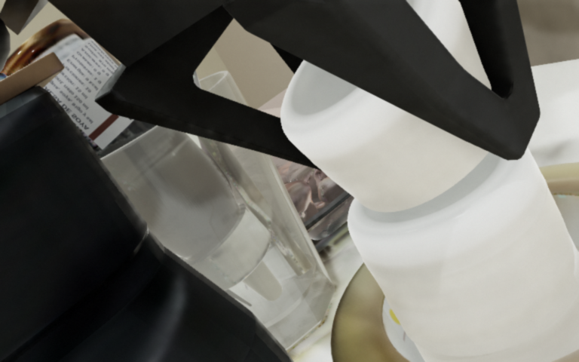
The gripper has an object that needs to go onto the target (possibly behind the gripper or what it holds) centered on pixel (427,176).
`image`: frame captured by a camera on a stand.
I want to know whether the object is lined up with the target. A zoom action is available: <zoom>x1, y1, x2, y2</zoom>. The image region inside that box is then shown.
<zoom>219, 0, 579, 360</zoom>
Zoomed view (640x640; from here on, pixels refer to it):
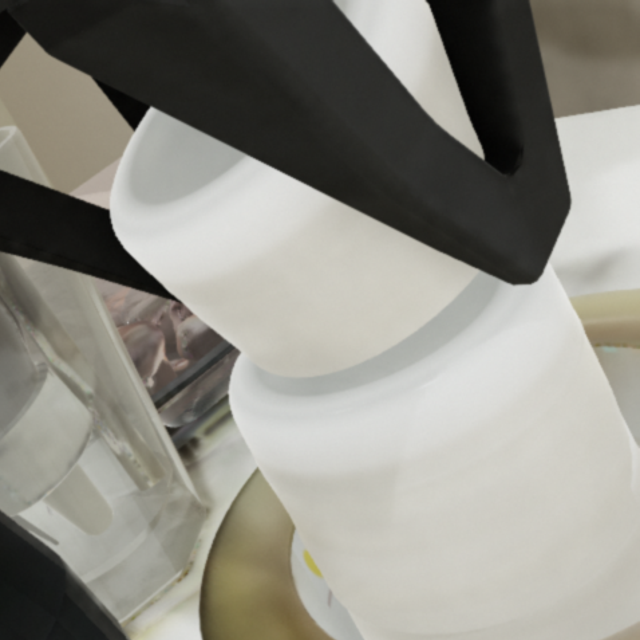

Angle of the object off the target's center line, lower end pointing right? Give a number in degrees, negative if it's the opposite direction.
16

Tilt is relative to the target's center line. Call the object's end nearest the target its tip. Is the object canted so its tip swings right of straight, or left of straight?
Right

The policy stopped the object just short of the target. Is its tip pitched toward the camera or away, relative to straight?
Its tip is pitched away from the camera.

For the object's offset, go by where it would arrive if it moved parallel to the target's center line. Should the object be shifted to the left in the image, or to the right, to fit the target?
It should be shifted to the left.

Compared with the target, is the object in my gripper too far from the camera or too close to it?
It's too far from the camera.

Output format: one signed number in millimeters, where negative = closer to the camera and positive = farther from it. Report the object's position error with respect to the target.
4.2

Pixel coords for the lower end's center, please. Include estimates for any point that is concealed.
x=368, y=229

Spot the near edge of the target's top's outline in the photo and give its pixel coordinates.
x=404, y=387

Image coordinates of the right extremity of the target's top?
x=528, y=239

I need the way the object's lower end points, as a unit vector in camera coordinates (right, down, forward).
[0.71, 0.57, 0.42]

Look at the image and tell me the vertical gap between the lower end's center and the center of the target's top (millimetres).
11.1 mm

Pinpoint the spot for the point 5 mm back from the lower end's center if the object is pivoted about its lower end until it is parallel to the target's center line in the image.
x=354, y=201

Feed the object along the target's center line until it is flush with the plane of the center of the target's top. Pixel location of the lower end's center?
x=398, y=289
